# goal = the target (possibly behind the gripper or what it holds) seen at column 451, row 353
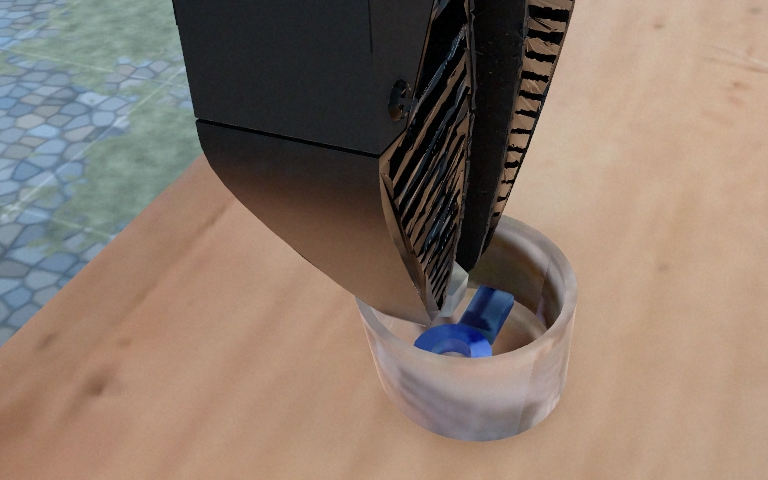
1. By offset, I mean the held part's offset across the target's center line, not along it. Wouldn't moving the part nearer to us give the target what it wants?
No
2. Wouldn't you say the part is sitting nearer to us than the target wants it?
Yes
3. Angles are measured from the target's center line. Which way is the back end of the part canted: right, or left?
It's canted right.
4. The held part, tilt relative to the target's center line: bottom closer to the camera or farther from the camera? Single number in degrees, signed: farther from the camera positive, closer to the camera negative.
-2
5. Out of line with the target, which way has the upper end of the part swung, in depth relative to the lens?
Away from the lens
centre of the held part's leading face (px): x=429, y=294
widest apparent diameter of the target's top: 81 px
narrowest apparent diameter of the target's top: 61 px
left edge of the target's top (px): x=411, y=353
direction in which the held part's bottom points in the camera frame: [-0.06, 0.78, 0.62]
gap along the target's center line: 20 mm
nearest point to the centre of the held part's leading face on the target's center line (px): x=451, y=280
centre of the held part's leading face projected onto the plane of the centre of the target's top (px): x=430, y=367
